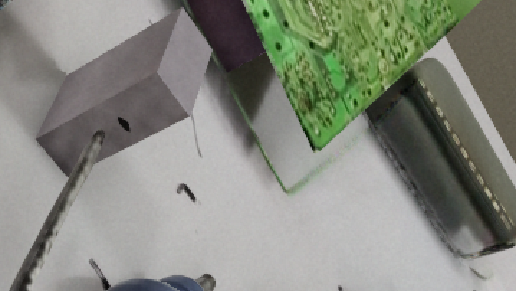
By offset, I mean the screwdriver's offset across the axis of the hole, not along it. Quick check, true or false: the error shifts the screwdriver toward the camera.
True

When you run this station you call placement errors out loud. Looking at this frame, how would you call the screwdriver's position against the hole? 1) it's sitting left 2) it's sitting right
1

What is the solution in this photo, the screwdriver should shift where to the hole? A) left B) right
B

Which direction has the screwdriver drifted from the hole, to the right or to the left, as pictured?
It has drifted to the left.

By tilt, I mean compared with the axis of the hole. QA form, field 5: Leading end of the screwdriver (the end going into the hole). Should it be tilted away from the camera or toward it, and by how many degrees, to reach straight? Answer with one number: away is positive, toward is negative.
2°

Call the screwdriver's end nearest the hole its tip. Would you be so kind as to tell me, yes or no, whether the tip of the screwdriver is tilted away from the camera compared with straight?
No

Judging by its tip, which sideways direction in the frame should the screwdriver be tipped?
Left
